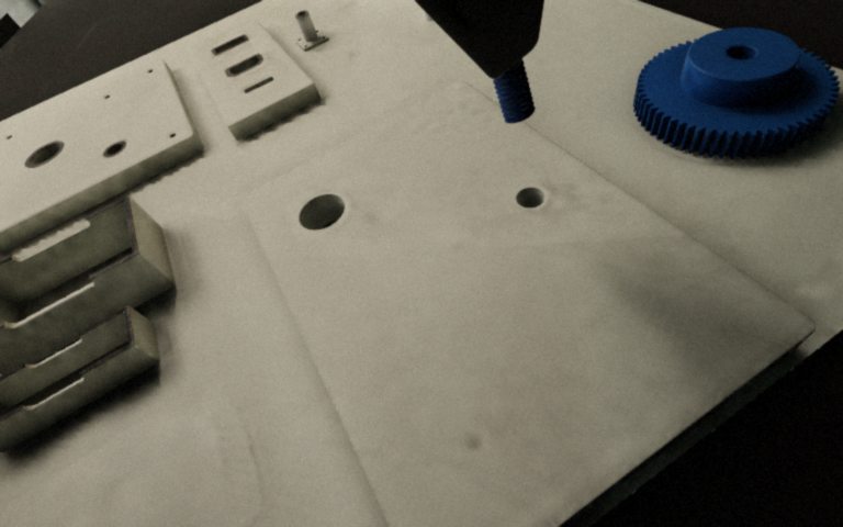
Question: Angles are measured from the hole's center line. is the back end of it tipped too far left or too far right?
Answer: left
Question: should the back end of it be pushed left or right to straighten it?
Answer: right
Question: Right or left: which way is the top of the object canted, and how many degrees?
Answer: Left, 12 degrees
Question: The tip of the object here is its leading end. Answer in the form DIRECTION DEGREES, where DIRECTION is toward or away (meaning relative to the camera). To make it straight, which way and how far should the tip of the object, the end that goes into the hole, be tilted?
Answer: away 10
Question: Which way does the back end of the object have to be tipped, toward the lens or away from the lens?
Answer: Toward the lens
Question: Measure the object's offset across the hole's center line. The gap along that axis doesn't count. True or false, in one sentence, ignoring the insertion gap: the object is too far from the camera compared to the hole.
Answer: False, it is not too far from the camera.
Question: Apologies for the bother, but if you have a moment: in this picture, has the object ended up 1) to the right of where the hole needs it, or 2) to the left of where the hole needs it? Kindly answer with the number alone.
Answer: 2
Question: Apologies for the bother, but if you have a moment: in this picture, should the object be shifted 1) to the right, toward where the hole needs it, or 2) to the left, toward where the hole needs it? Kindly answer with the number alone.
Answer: 1
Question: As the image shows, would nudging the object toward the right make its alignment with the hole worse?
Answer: No
